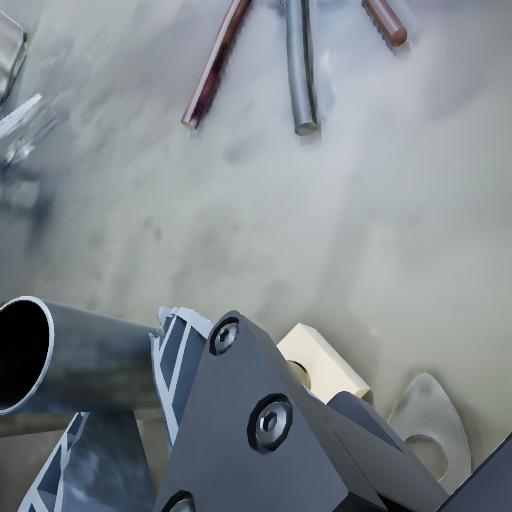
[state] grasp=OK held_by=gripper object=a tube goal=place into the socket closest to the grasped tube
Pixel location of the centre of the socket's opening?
(289, 383)
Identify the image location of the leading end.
(287, 383)
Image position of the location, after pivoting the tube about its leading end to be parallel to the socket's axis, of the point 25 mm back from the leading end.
(269, 383)
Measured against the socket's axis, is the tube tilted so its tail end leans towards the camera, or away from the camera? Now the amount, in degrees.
1° towards
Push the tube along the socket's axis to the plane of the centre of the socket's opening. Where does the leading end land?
(289, 383)
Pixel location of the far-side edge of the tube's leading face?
(268, 383)
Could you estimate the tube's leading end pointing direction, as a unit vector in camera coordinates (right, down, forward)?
[0.40, 0.32, 0.86]
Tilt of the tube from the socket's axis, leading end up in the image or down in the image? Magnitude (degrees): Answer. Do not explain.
2° down
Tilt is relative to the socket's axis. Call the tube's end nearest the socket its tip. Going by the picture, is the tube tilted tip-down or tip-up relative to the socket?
tip-down
